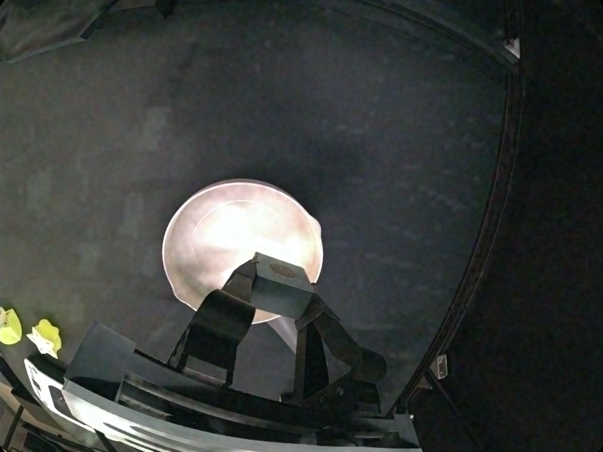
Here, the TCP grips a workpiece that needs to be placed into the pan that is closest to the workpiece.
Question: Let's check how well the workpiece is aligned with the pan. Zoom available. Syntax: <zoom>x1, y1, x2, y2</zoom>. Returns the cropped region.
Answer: <zoom>20, 60, 390, 430</zoom>
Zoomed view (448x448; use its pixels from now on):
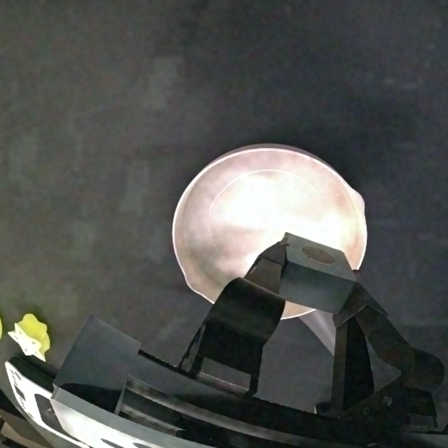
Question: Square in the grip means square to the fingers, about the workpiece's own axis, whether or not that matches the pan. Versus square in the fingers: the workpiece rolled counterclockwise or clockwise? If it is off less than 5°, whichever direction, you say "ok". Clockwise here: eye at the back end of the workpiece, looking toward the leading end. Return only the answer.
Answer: Counterclockwise
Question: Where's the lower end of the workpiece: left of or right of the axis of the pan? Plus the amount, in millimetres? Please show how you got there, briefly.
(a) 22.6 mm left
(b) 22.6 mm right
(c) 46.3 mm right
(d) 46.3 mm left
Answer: Leading end at [307, 257], pan at [268, 245]
Gap along the axis ≈ 4.2 mm
Pushed straight in, it lands at [307, 253]
Its miss has a component of 38.2 px right
Scale that way ≈ 1.69 px/mm
Offset = 38.2 / 1.69 = 22.6 mm
So: b
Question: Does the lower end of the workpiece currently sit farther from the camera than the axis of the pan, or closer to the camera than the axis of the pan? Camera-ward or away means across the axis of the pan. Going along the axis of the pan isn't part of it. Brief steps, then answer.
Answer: Leading end at [307, 257], pan at [268, 245]
Gap along the axis ≈ 4.2 mm
Pushed straight in, it lands at [307, 253]
Its miss has a component of 12.0 px farther from the camera
Scale that way ≈ 1.46 px/mm
Offset = 12.0 / 1.46 = 8.2 mm
So: Farther
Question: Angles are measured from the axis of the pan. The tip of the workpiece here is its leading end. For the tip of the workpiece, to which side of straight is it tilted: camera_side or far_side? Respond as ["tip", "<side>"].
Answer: ["tip", "far_side"]
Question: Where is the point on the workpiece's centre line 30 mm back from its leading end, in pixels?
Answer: [313, 283]
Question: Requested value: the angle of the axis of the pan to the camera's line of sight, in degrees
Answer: 29°
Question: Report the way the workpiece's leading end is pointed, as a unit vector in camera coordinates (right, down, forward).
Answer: [-0.19, -0.27, 0.94]
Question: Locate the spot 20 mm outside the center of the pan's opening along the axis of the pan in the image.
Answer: [267, 263]
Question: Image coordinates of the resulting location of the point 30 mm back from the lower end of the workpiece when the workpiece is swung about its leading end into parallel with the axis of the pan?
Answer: [314, 287]
